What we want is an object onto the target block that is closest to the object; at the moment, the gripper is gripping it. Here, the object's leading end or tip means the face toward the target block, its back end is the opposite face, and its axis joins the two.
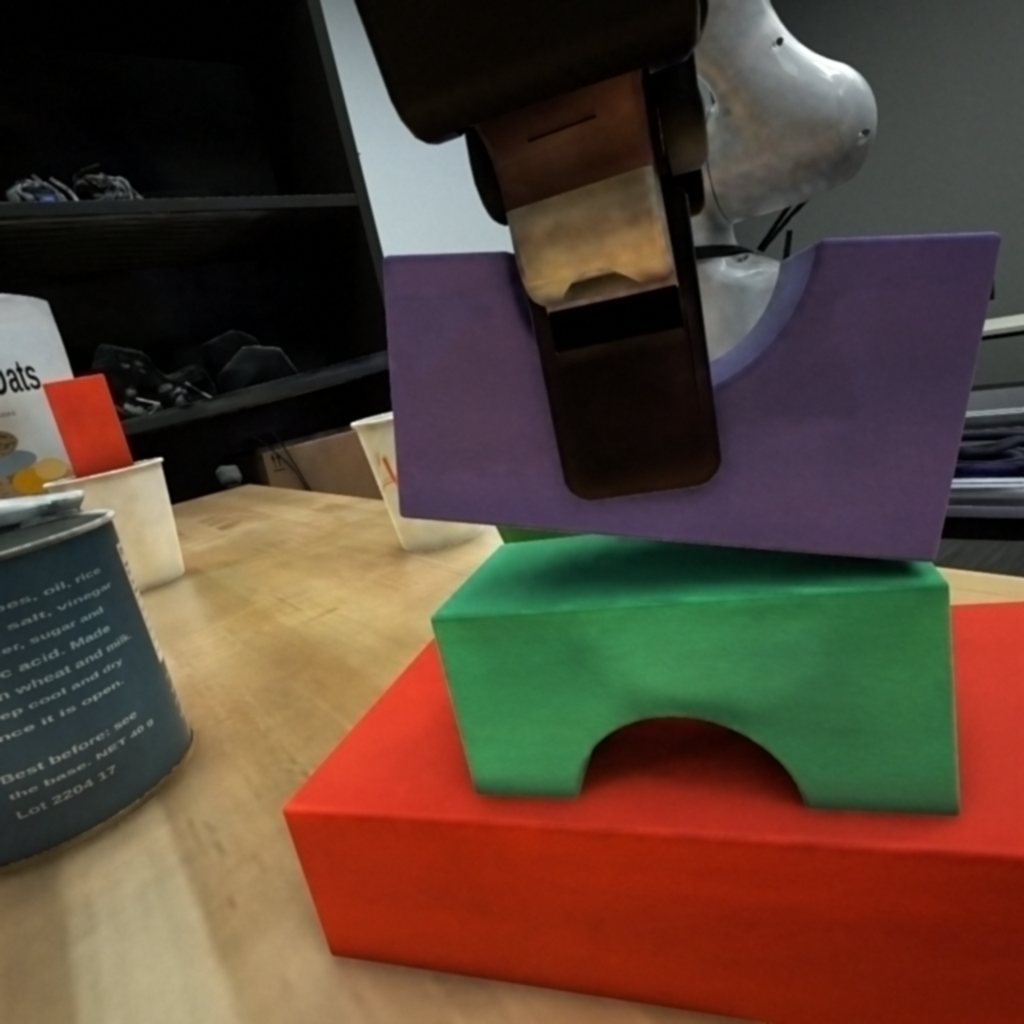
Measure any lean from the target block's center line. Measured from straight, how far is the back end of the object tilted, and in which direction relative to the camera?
2°, toward the camera

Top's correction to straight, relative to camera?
2° away from the camera.

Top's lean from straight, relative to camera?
2° toward the camera.

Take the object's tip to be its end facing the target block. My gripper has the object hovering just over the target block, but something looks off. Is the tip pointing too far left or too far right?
Too far left.

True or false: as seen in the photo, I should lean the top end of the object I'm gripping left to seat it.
True

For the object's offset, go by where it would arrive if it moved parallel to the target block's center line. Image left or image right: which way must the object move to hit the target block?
Image right

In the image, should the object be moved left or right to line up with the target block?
Right
